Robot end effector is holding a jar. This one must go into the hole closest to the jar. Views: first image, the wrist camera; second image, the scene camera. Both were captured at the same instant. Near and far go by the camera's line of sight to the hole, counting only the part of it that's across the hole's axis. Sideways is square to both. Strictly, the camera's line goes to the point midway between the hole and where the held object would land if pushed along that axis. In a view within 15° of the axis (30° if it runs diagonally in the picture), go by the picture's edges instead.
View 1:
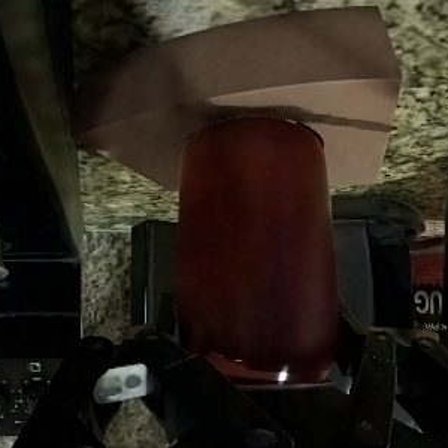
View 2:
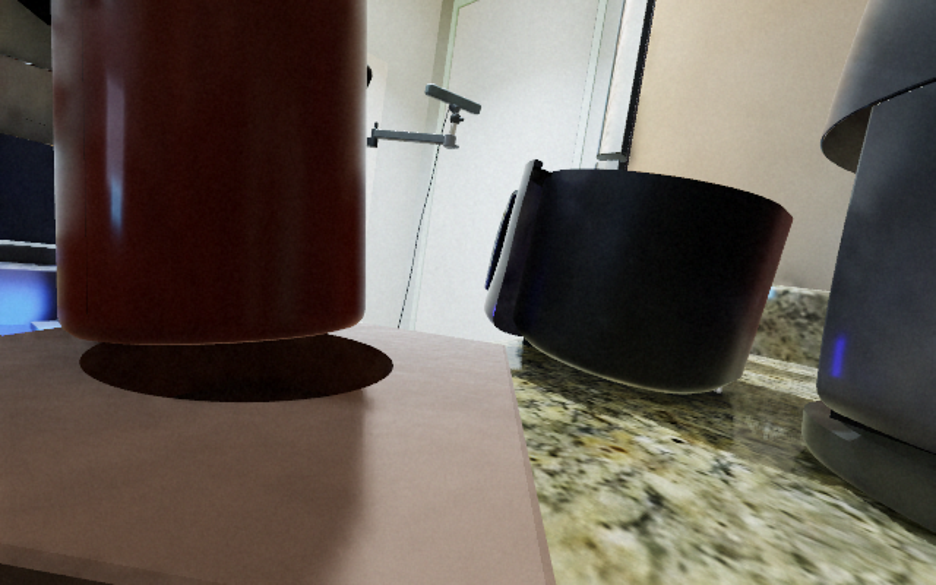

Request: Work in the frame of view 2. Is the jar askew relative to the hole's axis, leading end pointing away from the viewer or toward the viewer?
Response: Toward
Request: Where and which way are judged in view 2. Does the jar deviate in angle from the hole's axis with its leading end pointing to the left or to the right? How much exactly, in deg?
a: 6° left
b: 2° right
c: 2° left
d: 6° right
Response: d
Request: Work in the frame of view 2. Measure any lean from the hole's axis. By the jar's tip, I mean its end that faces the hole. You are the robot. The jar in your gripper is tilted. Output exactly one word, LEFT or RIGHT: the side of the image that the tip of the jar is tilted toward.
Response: RIGHT
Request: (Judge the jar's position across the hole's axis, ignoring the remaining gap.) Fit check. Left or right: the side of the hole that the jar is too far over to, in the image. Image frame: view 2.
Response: Left
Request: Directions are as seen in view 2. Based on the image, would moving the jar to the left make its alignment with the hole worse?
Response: Yes
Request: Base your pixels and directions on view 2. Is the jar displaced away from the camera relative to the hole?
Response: Yes
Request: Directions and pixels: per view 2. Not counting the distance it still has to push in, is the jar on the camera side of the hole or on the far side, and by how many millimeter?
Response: On the far side, 5.2 mm.
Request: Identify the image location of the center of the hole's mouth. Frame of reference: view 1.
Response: (253, 150)
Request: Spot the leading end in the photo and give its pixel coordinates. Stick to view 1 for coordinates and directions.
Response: (252, 154)
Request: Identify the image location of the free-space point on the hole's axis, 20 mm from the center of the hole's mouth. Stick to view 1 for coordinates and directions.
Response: (255, 185)
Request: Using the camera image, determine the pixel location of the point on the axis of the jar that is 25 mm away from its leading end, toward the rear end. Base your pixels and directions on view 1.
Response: (254, 198)
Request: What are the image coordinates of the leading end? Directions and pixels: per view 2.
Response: (236, 327)
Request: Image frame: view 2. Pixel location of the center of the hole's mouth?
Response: (260, 353)
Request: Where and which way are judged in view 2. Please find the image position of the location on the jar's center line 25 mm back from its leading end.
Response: (235, 239)
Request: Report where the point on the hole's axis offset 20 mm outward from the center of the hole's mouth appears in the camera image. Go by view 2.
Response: (268, 284)
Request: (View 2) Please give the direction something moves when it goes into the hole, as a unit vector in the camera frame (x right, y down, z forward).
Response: [-0.15, 0.99, 0.07]
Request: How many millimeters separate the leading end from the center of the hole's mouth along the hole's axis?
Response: 6.1 mm
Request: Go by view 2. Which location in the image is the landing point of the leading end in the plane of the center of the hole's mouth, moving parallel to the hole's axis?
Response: (234, 348)
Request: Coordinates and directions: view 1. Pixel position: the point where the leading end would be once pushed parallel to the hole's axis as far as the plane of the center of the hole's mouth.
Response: (251, 143)
